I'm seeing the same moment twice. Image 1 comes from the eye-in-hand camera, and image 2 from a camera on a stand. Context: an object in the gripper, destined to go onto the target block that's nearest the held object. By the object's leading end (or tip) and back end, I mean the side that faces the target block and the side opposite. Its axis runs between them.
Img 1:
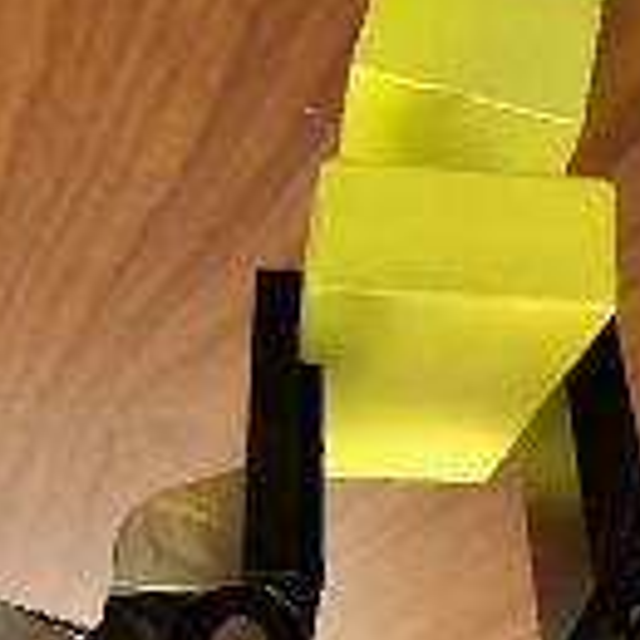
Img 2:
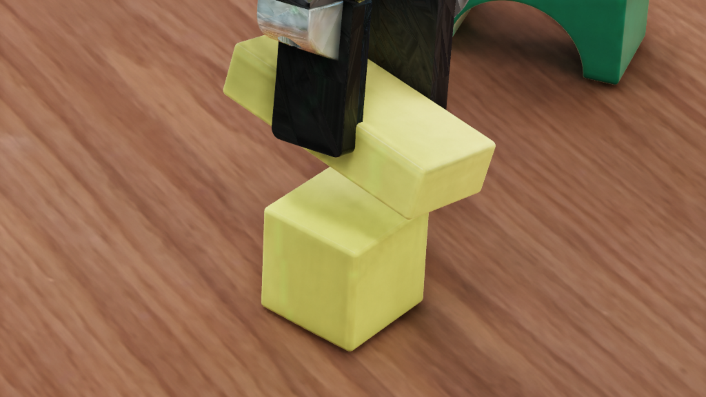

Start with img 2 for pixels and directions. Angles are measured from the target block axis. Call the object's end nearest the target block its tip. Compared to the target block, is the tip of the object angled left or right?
Left.

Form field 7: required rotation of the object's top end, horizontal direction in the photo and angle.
Left, 14°

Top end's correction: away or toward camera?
toward

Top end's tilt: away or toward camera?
away
